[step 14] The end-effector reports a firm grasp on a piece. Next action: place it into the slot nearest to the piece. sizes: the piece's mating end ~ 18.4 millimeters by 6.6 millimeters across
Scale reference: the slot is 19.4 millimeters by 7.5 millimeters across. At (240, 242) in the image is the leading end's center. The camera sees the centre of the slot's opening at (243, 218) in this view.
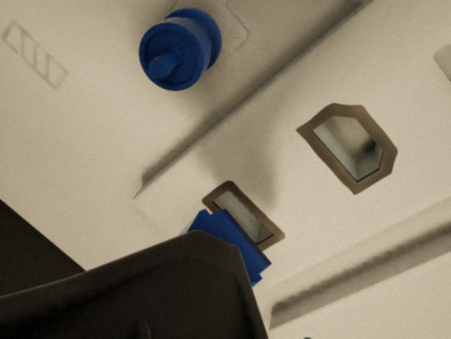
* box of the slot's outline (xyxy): [211, 189, 274, 246]
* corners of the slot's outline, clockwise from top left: (211, 202), (229, 189), (274, 234), (255, 246)
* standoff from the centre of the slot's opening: 12.7 mm
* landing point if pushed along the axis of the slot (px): (249, 213)

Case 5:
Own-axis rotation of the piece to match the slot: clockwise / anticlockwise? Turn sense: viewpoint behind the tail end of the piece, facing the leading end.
clockwise

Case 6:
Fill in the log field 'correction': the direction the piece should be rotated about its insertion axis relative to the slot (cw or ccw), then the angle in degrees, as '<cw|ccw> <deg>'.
cw 11

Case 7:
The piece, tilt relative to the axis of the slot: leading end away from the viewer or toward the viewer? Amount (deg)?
away, 16°

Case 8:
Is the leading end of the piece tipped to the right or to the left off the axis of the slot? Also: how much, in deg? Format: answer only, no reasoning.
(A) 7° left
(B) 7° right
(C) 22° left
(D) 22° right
D

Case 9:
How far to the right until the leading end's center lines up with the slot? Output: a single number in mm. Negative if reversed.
-1.2

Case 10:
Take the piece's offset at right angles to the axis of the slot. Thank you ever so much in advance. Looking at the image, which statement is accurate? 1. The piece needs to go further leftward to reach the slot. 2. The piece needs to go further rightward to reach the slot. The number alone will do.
1

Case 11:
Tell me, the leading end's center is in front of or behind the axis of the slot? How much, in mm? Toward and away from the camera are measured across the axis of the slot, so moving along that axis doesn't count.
in front, 2.3 mm
